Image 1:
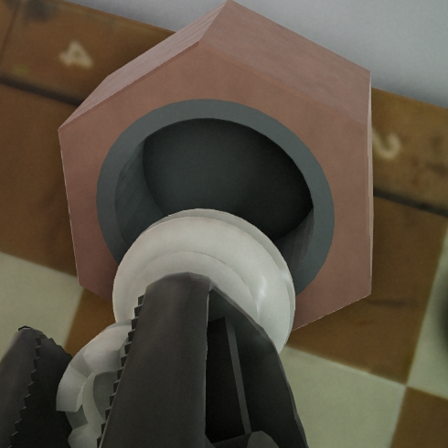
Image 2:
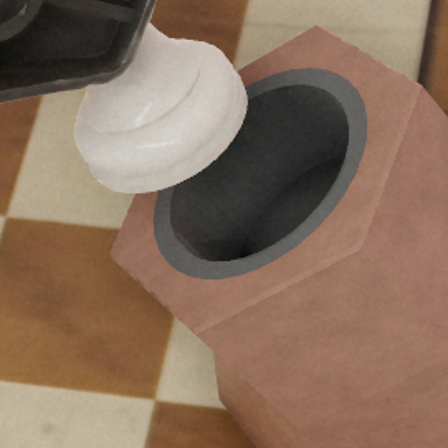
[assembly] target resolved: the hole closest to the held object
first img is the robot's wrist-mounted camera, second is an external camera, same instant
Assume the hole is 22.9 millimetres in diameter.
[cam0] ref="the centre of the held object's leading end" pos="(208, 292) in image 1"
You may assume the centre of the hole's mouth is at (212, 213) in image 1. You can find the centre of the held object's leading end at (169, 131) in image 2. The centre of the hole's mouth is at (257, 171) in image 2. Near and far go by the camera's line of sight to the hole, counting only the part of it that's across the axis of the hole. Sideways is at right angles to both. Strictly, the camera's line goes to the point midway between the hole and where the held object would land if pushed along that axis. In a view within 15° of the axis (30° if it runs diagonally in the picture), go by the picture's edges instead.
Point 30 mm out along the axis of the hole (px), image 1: (149, 369)
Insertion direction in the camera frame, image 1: [0.22, -0.32, 0.92]
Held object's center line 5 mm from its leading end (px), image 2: (148, 97)
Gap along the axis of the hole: 11.7 mm
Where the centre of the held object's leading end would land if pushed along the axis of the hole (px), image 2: (232, 195)
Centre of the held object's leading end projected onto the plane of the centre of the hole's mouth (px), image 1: (226, 240)
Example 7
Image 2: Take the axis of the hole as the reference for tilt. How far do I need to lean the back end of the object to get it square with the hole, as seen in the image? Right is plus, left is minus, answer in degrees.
-11°
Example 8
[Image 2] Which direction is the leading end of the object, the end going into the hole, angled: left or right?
left
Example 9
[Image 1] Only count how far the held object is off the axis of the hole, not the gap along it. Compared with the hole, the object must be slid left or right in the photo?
Left
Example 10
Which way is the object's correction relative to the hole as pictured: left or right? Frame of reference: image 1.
Left
